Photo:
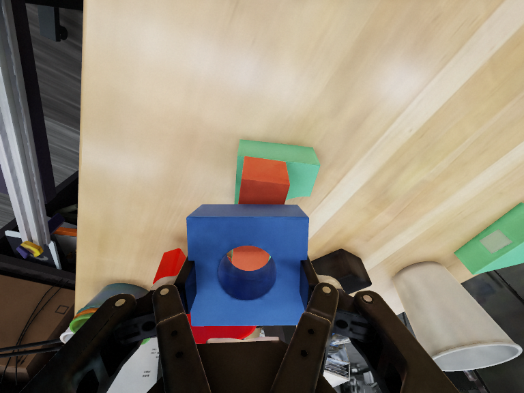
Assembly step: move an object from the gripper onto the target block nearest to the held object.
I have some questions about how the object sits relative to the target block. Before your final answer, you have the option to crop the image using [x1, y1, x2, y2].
[60, 50, 380, 370]
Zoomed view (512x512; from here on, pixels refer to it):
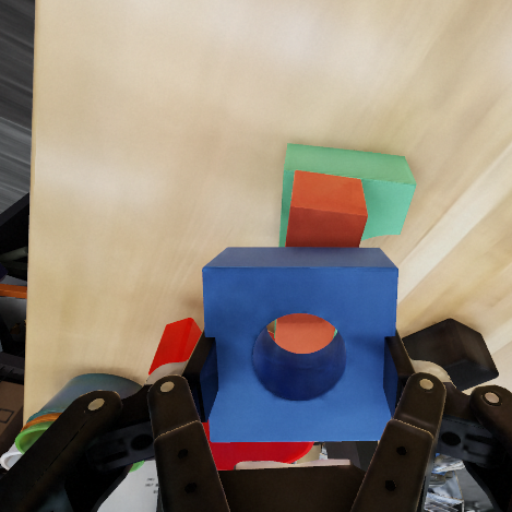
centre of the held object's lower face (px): (303, 319)
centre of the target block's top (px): (308, 316)
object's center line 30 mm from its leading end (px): (302, 349)
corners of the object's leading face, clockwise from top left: (226, 246), (380, 247), (374, 386), (231, 387)
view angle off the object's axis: 24°
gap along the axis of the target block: 19.8 mm
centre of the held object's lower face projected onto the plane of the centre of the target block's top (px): (305, 290)
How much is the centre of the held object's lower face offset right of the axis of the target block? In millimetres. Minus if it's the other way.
-2.7
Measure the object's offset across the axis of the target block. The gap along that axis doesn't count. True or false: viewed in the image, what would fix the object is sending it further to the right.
True
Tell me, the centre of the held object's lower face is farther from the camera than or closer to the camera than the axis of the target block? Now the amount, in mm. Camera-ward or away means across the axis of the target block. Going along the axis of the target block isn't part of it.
closer, 21.6 mm
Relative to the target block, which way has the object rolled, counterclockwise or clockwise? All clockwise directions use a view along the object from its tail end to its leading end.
counterclockwise
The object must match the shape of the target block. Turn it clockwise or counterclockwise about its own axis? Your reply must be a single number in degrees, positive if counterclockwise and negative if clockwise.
-7
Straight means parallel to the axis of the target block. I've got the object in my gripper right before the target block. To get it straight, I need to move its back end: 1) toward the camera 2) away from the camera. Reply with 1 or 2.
2
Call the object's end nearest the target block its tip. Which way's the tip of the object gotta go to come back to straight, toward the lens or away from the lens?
Toward
